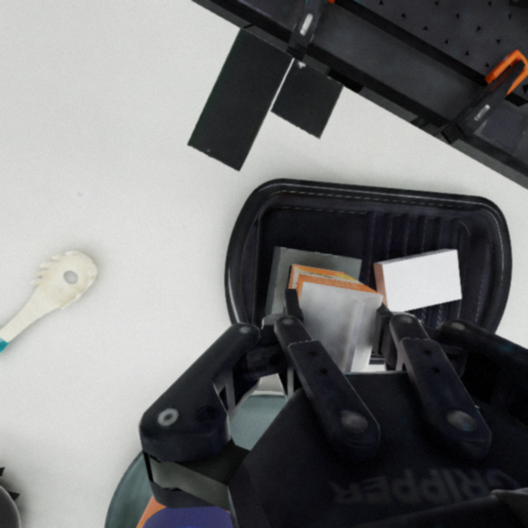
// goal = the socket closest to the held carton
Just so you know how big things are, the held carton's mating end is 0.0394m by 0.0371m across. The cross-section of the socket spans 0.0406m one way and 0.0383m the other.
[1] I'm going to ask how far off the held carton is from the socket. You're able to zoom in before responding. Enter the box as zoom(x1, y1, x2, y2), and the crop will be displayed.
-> zoom(220, 180, 450, 410)
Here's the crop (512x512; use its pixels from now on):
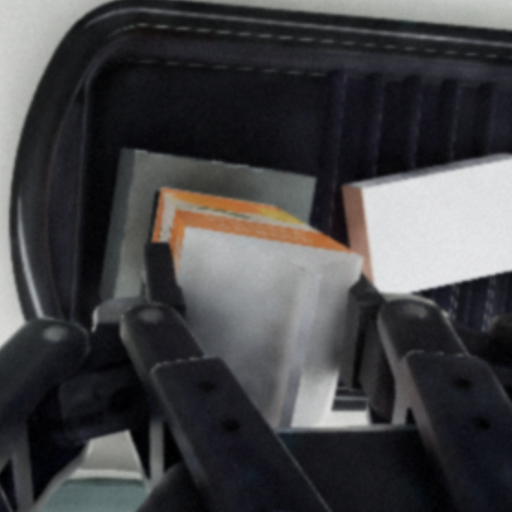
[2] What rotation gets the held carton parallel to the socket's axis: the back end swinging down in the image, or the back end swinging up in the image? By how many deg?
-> 0.5 degrees up
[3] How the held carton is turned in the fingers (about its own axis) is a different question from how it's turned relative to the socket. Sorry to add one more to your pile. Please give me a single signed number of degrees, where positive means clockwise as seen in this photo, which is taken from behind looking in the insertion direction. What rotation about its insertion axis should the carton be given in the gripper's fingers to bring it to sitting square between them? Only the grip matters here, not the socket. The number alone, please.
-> -11.0
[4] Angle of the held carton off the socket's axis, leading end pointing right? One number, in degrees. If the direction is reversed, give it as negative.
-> 8.1
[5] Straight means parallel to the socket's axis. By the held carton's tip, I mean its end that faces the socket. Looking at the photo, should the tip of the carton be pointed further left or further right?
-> It should be pointed further left.
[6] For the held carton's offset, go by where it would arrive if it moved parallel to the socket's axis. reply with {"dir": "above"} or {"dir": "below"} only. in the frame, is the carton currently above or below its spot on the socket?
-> {"dir": "above"}
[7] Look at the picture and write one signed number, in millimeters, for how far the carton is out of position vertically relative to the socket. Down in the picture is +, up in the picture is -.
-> -2.4 mm
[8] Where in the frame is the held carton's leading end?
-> (208, 249)
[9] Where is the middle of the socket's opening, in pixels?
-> (202, 251)
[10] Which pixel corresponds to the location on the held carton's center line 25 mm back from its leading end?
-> (220, 266)
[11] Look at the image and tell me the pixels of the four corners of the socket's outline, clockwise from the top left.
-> (155, 190), (265, 205), (248, 309), (139, 297)
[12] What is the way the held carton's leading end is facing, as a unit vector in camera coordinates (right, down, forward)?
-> [0.03, -0.11, 0.99]
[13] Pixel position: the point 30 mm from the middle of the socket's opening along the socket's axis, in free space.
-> (229, 270)
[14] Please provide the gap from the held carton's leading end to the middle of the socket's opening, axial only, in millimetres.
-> 8.3
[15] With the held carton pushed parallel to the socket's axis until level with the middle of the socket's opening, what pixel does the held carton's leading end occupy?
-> (201, 244)
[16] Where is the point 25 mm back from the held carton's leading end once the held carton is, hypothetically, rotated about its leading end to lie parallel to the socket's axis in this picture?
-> (232, 265)
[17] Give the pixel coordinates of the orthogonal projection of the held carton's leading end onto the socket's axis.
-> (209, 256)
